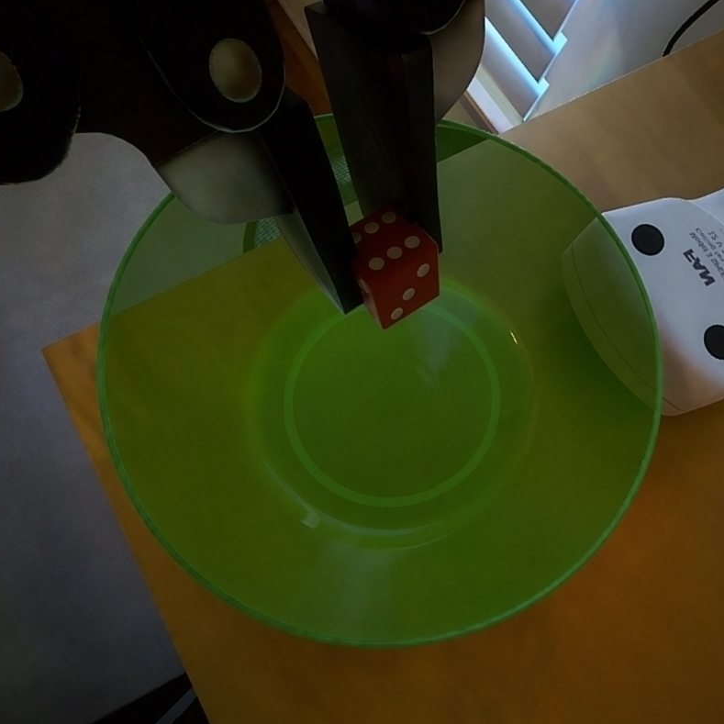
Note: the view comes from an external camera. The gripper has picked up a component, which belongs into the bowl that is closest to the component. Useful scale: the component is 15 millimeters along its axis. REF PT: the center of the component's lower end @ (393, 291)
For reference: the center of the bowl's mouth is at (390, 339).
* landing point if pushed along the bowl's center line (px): (393, 298)
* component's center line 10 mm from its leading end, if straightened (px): (394, 266)
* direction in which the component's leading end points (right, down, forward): [0.08, 0.38, 0.92]
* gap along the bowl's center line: 3.3 mm
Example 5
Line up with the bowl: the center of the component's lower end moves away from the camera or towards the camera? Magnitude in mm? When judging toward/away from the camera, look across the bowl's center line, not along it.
towards, 9.5 mm
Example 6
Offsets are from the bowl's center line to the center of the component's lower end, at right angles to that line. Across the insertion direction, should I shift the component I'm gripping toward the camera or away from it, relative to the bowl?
I should shift it toward the camera.
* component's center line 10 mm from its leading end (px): (386, 257)
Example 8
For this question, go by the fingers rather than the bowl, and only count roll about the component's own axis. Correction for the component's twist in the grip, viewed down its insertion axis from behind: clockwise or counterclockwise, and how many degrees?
Counterclockwise 2°
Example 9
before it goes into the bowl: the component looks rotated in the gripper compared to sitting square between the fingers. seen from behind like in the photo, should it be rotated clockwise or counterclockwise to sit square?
counterclockwise
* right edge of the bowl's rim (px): (655, 342)
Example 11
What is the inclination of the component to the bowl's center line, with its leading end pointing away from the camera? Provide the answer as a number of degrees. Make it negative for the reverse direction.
-11
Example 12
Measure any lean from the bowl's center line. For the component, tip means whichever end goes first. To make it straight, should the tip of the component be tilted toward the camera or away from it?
The tip should be tilted 11° away from the camera.
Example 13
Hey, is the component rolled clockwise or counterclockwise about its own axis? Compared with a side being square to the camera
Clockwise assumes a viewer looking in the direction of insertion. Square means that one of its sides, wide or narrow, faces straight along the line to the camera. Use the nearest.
counterclockwise
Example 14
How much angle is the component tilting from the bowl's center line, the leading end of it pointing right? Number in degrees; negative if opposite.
8
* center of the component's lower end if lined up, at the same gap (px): (390, 334)
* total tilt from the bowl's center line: 14°
